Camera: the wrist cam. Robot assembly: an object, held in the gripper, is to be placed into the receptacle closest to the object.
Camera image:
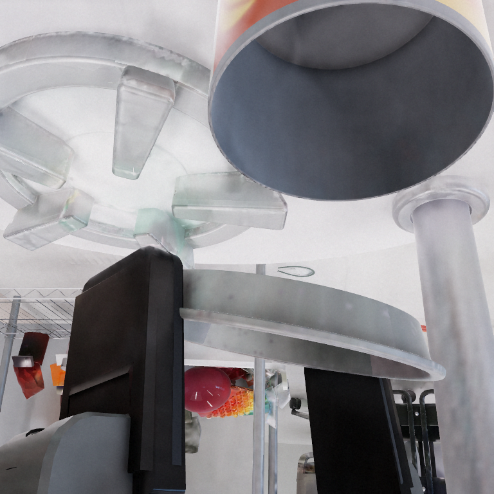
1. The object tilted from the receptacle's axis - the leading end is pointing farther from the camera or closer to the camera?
closer
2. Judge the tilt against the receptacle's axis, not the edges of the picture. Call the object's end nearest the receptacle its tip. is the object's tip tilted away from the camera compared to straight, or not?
no
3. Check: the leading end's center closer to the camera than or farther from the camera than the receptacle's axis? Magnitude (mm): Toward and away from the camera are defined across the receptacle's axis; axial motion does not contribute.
12.0 mm farther
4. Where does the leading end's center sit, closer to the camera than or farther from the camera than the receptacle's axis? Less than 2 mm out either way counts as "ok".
farther
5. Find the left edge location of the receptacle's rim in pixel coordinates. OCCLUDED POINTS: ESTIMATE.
(212,130)
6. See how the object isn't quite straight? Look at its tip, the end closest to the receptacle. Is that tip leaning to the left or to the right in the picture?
Right
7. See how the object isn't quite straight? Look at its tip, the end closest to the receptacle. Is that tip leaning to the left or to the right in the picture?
Right
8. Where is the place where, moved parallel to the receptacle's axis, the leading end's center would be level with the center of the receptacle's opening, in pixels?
(286,160)
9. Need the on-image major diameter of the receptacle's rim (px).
282
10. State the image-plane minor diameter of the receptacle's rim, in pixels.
193
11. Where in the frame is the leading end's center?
(282,307)
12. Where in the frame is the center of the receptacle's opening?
(345,125)
